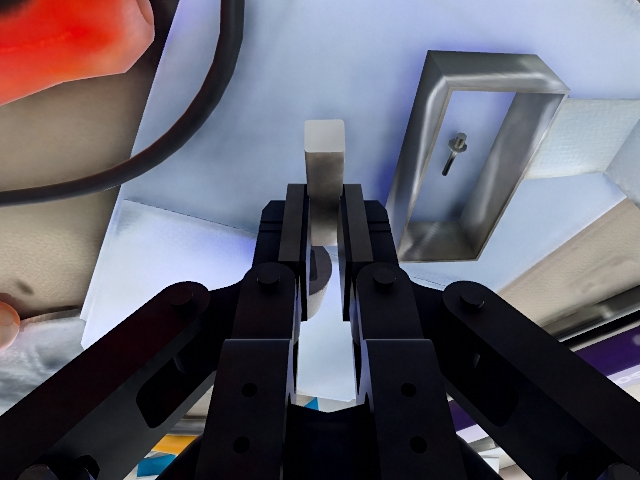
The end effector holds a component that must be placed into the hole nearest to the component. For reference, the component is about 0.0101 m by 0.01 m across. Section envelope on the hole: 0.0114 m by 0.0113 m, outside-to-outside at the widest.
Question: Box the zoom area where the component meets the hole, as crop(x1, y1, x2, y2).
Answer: crop(220, 170, 370, 320)
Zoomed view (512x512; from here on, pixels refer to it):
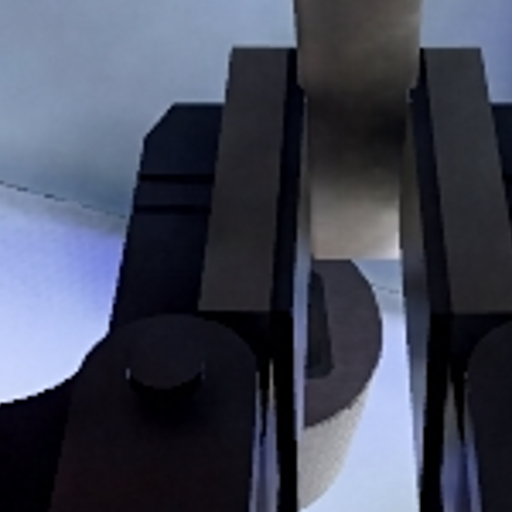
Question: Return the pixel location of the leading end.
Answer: (357,215)
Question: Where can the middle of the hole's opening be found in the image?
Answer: (270,326)
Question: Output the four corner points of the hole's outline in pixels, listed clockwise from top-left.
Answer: (218,285), (311,279), (322,367), (226,374)
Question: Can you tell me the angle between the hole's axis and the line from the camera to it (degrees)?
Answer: 24
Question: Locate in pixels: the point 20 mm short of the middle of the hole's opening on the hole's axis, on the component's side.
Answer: (282,252)
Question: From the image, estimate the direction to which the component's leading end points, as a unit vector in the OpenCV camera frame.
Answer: [0.01, 0.43, 0.90]
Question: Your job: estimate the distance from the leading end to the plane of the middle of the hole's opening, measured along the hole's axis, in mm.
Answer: 25.2
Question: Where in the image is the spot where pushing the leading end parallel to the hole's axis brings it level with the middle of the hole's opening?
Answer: (333,312)
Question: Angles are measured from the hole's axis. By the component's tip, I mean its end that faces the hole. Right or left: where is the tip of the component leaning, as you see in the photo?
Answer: right
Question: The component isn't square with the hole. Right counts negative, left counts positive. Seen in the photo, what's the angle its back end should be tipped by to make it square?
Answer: -6°
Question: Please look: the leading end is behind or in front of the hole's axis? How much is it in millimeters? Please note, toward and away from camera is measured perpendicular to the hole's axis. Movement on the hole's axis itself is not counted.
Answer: 3.4 mm behind
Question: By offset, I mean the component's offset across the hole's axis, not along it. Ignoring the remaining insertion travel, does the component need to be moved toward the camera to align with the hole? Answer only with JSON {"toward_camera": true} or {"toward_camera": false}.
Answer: {"toward_camera": true}
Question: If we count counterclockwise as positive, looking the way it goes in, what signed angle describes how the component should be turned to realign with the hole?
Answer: 6°
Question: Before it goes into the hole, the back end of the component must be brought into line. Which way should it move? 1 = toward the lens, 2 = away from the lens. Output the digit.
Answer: 2
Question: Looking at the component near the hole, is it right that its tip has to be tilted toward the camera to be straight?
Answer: Yes
